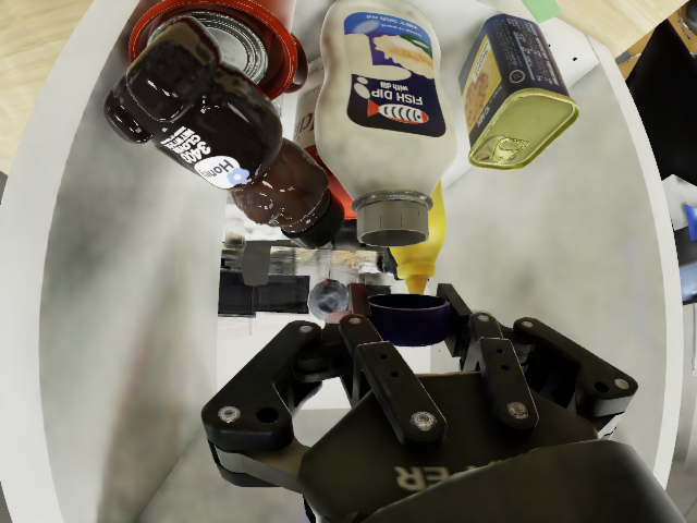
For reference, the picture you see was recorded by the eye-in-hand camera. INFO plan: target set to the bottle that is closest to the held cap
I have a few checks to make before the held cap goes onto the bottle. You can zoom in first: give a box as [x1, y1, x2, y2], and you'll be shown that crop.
[330, 200, 490, 360]
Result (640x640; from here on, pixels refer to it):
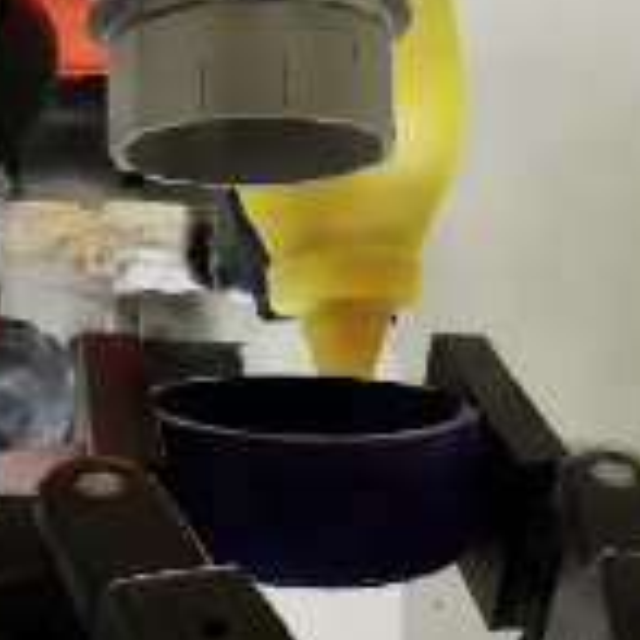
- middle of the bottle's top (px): (253, 155)
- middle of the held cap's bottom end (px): (306, 399)
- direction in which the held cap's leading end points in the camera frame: [0.02, -1.00, -0.08]
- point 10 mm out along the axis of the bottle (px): (254, 236)
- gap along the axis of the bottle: 29 mm
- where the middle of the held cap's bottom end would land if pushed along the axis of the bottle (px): (301, 153)
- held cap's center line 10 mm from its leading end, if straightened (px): (307, 485)
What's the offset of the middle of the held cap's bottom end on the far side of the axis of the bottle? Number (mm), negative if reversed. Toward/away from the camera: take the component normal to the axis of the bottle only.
0
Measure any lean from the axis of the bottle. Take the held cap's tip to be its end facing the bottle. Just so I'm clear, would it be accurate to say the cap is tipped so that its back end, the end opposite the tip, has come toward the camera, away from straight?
No
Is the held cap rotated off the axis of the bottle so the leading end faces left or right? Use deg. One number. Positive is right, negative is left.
+3
